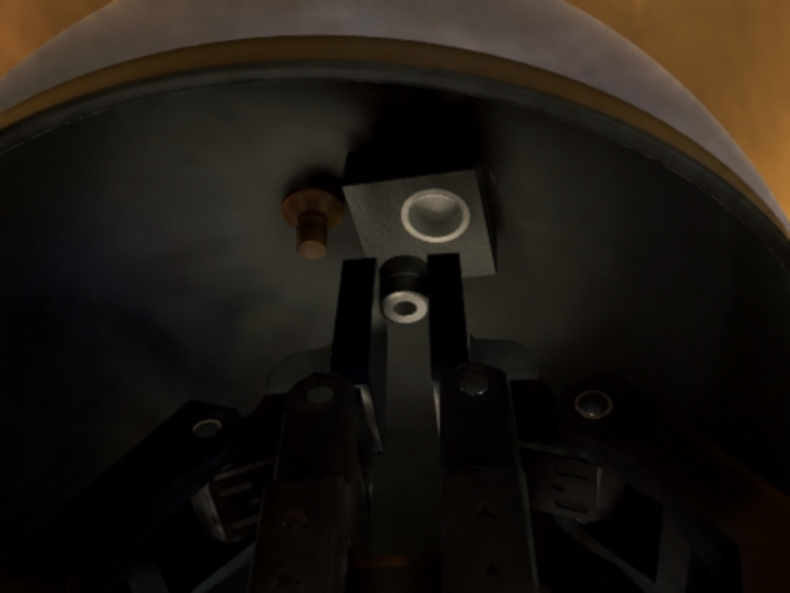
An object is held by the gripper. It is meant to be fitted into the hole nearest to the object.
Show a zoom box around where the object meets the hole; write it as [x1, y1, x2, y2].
[300, 180, 470, 350]
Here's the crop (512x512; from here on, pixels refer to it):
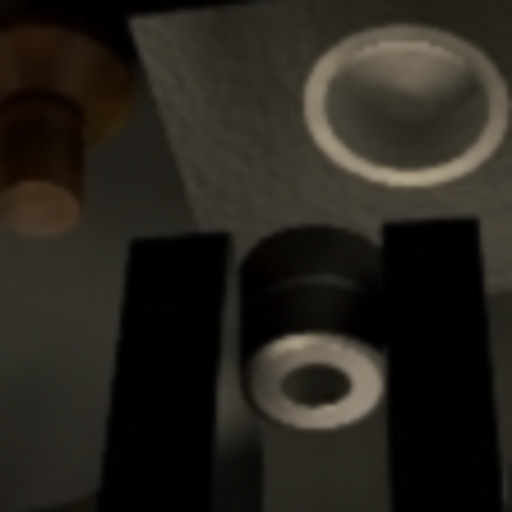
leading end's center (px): [315, 275]
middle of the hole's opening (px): [406, 107]
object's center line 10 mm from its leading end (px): [316, 385]
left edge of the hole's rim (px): [323, 100]
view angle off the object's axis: 47.7°
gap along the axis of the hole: 18.5 mm
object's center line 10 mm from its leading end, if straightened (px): [304, 377]

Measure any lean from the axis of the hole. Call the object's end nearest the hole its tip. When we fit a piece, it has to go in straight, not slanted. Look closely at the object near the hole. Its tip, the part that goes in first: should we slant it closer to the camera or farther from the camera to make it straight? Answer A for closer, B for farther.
B

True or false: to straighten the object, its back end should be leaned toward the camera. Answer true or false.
true

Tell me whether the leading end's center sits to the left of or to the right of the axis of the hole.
left

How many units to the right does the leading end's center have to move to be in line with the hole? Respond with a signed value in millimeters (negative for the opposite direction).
5.5

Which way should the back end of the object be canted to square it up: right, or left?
It should be canted left.
